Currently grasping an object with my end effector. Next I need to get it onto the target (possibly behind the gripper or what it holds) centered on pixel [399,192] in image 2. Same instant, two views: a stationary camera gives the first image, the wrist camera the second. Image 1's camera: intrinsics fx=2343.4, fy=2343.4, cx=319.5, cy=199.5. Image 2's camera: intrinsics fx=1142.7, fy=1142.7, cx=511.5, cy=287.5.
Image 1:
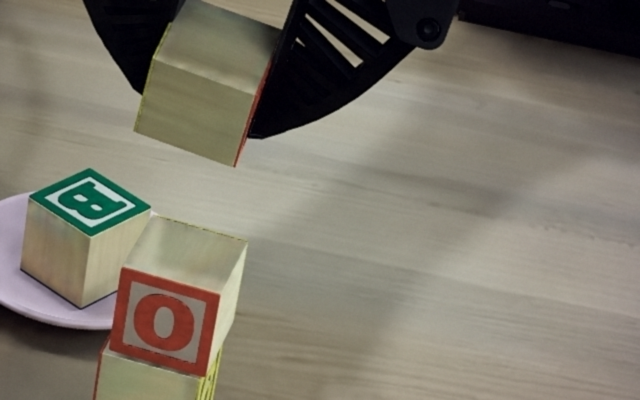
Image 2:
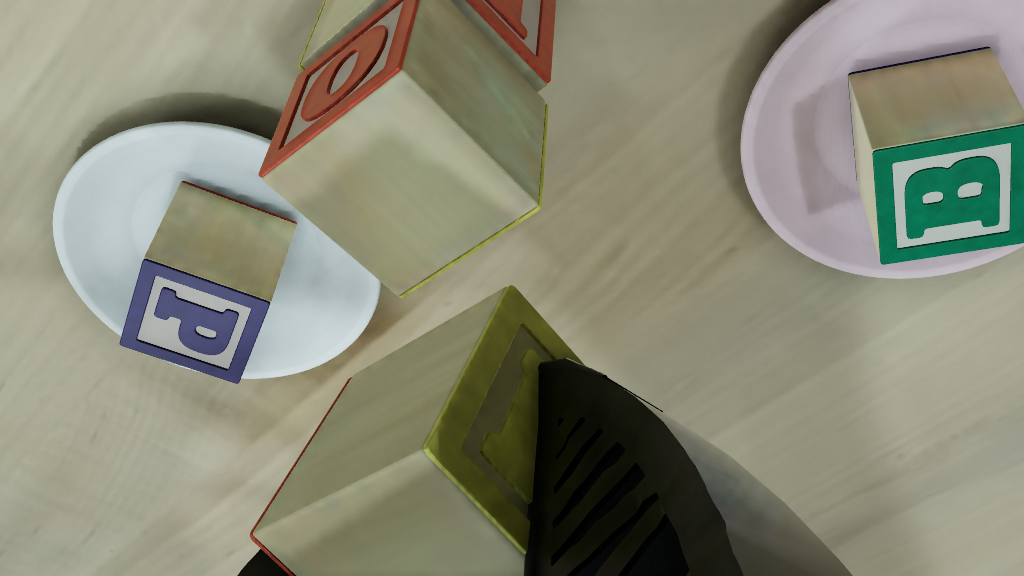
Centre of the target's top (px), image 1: (185, 253)
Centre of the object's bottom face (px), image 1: (198, 117)
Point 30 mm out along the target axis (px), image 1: (200, 164)
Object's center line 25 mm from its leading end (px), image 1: (216, 54)
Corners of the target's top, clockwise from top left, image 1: (152, 212), (249, 240), (220, 295), (120, 267)
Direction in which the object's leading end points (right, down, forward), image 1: [-0.24, 0.67, 0.70]
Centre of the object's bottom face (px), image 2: (500, 411)
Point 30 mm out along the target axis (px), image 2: (367, 333)
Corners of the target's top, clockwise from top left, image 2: (255, 176), (398, 65), (543, 209), (400, 301)
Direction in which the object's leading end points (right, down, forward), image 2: [0.29, -0.57, 0.77]
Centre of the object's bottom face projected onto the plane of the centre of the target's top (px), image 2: (515, 249)
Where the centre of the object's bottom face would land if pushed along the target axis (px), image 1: (182, 215)

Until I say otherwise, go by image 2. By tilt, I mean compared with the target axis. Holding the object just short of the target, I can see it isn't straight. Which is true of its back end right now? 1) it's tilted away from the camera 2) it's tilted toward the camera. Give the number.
2

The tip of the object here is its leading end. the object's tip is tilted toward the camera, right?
no

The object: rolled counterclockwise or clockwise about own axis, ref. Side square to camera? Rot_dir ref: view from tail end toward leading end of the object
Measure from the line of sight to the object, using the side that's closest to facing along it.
Clockwise

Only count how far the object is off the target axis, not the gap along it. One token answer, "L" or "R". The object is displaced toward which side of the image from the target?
R

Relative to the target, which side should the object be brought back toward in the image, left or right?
Left

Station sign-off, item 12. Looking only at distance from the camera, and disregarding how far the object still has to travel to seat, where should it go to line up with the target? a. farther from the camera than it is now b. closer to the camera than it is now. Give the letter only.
b

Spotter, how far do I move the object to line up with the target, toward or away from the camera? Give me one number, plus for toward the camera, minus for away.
+6.9 mm

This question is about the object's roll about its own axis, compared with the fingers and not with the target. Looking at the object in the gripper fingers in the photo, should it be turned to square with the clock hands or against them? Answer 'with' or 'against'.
with

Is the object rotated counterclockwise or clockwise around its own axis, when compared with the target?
Counterclockwise

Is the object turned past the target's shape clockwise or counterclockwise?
counterclockwise
